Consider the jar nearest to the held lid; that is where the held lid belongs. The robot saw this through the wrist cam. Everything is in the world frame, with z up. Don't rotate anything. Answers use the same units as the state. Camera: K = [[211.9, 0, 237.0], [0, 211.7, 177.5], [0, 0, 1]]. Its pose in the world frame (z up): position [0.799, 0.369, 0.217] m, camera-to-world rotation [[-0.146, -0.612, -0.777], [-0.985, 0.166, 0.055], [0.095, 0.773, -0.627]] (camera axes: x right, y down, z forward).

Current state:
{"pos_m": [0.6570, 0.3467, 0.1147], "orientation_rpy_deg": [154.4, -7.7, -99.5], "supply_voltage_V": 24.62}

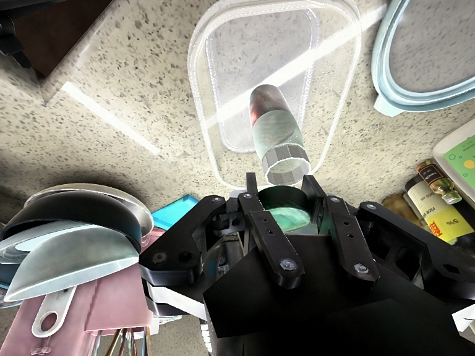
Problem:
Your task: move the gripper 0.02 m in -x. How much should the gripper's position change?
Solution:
[-0.0200, 0.0000, 0.0000]
